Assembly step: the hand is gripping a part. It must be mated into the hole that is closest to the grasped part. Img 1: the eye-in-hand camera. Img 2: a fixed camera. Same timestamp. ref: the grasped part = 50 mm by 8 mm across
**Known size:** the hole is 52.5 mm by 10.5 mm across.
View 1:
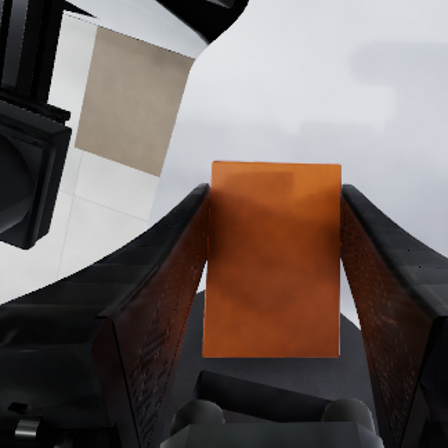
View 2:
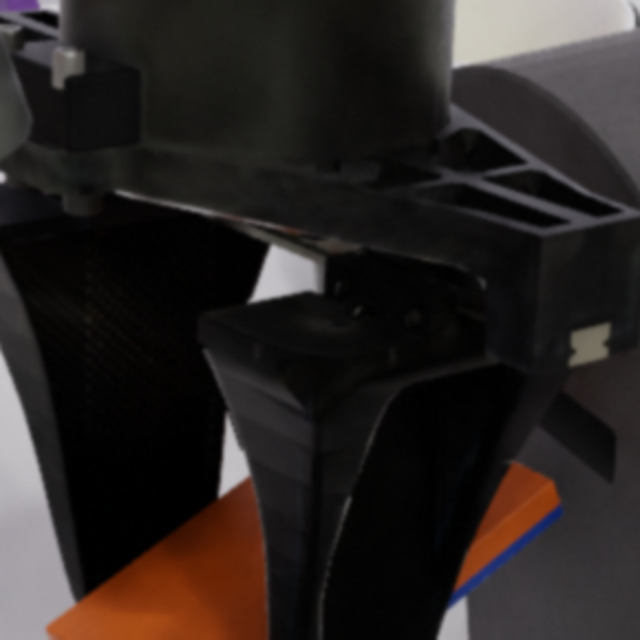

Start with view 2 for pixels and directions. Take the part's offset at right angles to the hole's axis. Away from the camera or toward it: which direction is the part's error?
Away from the camera.
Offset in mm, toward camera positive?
-3 mm
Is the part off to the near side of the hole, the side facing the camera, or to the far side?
far
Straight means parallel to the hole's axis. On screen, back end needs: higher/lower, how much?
Higher, 18.2°
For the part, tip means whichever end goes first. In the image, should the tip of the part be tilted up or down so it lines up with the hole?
down
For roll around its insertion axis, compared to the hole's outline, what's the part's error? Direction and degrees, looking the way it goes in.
Counterclockwise 5.2°
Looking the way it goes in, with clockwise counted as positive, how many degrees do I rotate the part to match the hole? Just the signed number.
+5.2
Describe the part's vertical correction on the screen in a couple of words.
Move it up
